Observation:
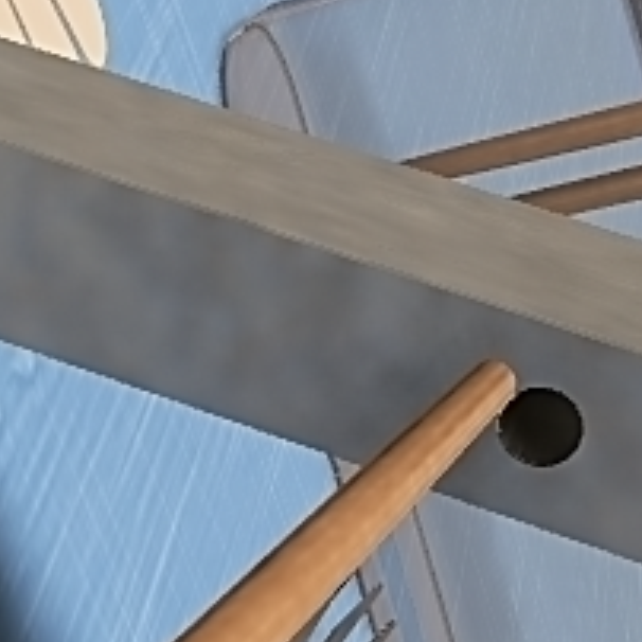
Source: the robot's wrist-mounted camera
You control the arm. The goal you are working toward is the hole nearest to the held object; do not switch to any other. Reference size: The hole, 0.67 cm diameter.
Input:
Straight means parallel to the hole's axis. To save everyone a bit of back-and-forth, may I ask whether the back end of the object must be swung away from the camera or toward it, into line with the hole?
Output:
Toward
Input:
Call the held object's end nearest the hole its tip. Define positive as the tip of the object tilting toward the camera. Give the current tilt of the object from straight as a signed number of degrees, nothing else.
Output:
6.6
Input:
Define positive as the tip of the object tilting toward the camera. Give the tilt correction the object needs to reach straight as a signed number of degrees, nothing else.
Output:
-6.6
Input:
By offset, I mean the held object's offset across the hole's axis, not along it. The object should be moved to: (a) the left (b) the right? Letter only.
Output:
b
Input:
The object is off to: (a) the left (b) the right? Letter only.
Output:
a
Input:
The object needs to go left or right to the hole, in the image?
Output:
Right
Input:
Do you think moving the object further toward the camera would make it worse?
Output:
Yes
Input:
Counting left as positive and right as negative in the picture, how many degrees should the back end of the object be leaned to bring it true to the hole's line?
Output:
-9.2°
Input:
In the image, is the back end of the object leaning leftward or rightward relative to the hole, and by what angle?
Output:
Leftward, 9.2°
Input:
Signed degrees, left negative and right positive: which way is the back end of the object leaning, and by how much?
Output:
-9.2°
